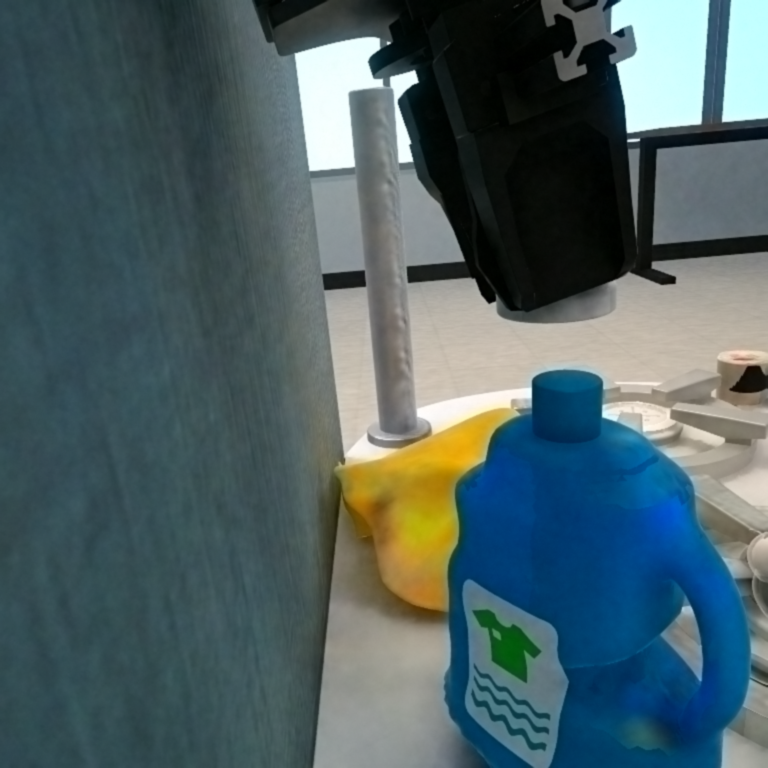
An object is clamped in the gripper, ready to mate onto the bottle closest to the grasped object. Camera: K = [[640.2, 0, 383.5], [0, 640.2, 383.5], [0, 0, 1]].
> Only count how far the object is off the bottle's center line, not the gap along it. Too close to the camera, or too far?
Too close.
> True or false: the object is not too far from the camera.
True
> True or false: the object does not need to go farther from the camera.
False
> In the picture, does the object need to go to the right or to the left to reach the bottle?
It needs to go to the right.
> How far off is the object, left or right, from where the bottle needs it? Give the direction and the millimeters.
2.5 mm left
